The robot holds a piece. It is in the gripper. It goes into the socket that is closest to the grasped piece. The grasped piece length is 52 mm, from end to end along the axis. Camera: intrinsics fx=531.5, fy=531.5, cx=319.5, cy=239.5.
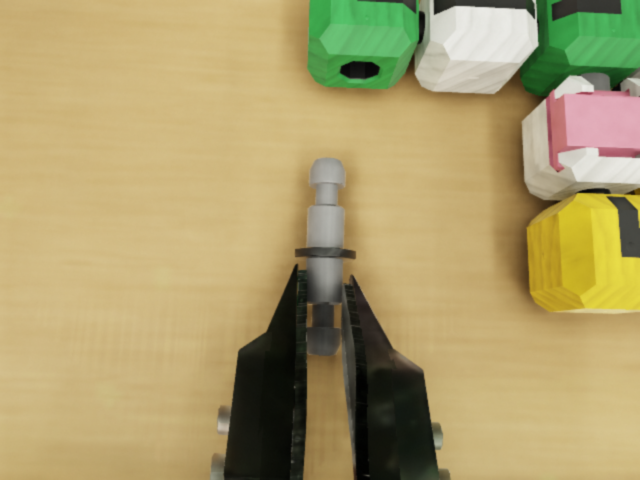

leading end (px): (327, 161)
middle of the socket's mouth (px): (359, 71)
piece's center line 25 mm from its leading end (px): (324, 251)
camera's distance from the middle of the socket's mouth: 15.5 cm
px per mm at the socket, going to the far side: 1.7
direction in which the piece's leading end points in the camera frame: [0.03, -0.99, 0.15]
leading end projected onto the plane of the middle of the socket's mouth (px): (330, 75)
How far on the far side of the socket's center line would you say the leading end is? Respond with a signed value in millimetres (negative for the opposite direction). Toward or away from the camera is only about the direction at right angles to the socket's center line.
2.0
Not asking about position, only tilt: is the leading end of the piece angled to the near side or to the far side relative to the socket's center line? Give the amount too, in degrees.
0 deg
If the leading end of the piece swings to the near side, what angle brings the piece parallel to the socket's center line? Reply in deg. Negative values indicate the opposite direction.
0
